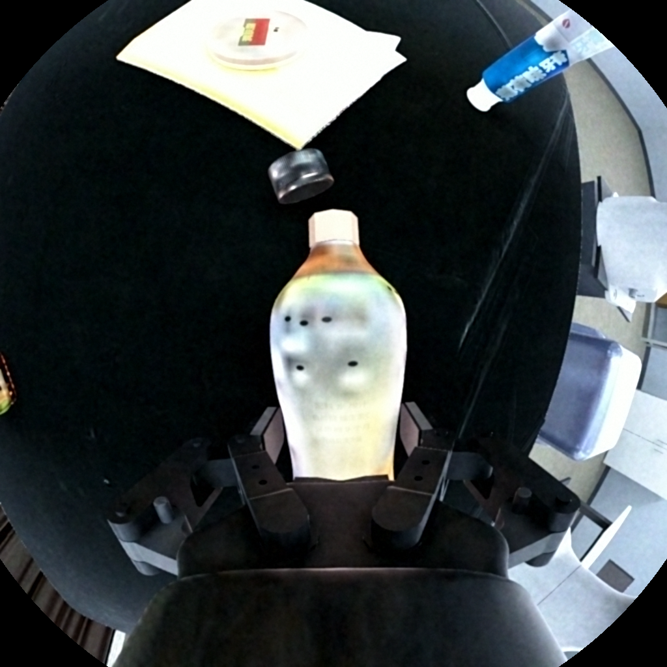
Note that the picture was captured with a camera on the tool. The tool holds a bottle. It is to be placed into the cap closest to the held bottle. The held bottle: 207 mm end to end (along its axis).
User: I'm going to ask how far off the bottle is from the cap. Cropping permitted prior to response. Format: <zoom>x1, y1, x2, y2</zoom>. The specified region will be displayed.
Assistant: <zoom>220, 70, 530, 380</zoom>
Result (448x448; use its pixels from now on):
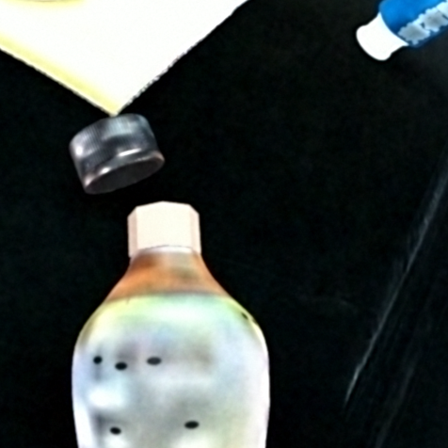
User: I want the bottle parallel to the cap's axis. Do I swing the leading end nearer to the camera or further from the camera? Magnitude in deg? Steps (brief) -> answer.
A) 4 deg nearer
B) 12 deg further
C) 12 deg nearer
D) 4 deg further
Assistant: If it were straight, the bottle would be seen about 82° from end-on
It's seen about 70° from end-on
Its tail end leans 82 - 70 = 12° nearer to the camera, so its leading end points further from the camera
Answer: C
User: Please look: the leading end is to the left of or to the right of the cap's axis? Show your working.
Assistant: Leading end at (163, 214), cap at (124, 176)
Gap along the axis ≈ 19.1 mm
Pushed straight in, it lands at (144, 168)
Its miss has a component of 21.5 px to the right
Scale that way ≈ 2.74 px/mm
Offset = 21.5 / 2.74 = 7.8 mm
Answer: right
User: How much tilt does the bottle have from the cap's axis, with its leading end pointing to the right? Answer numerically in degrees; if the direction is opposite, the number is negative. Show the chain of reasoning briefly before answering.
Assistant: Leading end at (163, 214)
50 mm back along its center line: (169, 351)
If it were straight, that would be at (209, 341)
The difference has a component of 41.2 px to the left
At about 2.76 px/mm, that's 41.2 / 2.76 = 14.9 mm
Its tail end leans asin(14.9 / 50) = 17° that way, so its leading end points to the right
Answer: +17
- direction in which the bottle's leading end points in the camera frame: [-0.04, -1.00, -0.06]
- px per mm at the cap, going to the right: 2.7
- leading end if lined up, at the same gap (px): (142, 222)
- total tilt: 22 deg
